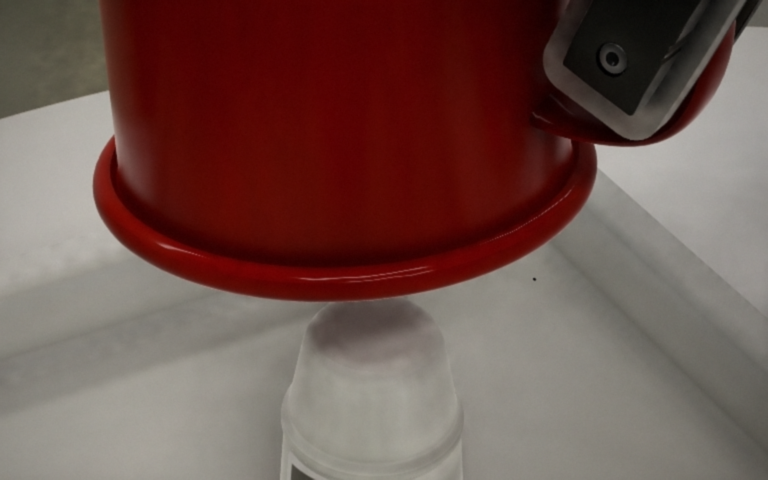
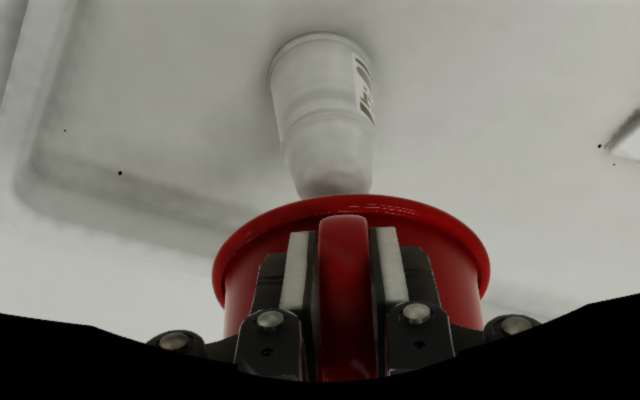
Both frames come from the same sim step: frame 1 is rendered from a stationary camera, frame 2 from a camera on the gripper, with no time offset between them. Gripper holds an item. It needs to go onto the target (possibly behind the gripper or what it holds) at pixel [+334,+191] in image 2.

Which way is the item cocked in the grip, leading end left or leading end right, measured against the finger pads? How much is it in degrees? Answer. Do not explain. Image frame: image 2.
0 deg
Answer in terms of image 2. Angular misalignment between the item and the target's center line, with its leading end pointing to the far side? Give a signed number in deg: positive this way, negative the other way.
-6
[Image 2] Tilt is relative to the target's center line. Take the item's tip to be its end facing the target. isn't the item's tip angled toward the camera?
yes
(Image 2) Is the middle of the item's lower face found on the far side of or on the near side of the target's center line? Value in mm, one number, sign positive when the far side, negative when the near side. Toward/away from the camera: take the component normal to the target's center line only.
6
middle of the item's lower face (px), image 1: (346, 175)
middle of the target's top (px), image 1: (374, 325)
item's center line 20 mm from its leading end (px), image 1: (341, 75)
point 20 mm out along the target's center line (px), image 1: (377, 244)
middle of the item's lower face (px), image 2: (349, 275)
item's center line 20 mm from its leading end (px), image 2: (352, 328)
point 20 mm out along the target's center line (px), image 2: (339, 232)
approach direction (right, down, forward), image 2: [-0.07, -0.70, 0.71]
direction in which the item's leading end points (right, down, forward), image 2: [-0.01, -0.78, 0.63]
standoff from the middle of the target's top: 35 mm
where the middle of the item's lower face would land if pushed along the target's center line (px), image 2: (340, 202)
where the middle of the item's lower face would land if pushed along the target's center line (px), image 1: (344, 320)
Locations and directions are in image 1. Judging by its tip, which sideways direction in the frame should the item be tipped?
Left
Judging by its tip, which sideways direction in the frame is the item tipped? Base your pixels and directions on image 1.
Right
